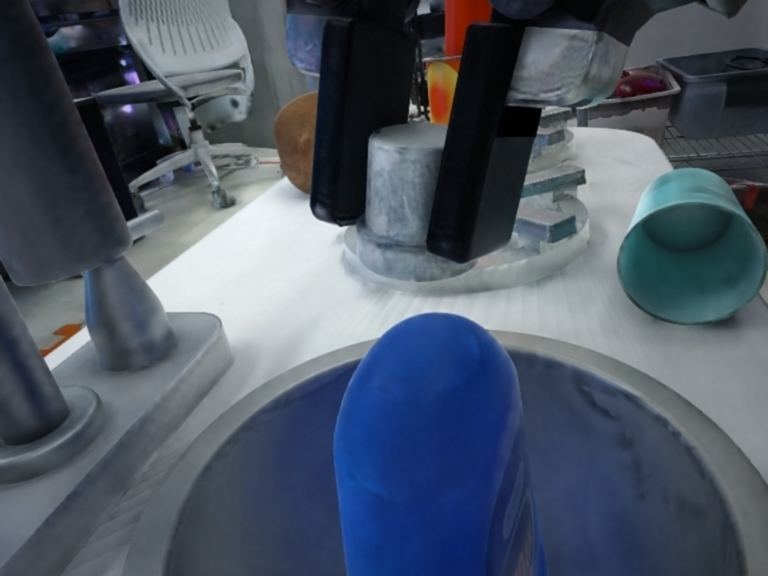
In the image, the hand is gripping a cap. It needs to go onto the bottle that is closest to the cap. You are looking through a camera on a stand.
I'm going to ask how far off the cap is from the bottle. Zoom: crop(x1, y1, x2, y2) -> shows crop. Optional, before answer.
crop(290, 70, 640, 420)
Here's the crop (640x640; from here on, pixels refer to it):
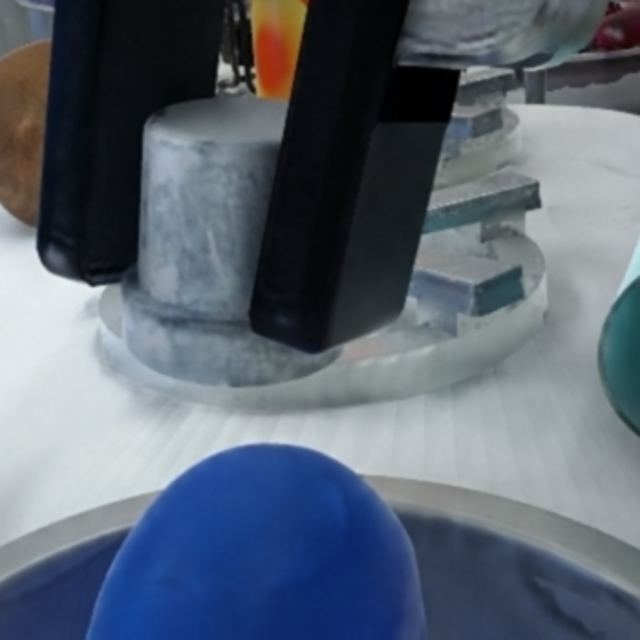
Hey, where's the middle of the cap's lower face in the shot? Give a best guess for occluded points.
(235, 334)
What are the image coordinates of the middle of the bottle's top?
(249, 472)
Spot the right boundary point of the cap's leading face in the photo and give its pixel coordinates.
(348, 331)
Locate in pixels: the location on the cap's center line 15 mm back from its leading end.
(237, 207)
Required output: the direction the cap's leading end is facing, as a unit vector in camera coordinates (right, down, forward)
[0.02, 0.86, 0.50]
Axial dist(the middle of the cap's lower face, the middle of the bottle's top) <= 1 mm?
no
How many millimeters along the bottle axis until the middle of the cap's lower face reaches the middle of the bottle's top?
20.9 mm
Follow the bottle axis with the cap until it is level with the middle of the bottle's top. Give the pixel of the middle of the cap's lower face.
(255, 490)
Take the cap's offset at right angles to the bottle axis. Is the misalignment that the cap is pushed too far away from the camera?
No
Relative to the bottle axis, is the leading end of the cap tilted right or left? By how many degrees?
7.0° left
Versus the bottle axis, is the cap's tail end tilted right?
yes
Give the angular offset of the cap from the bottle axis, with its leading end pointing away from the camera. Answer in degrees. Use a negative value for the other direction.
3.6
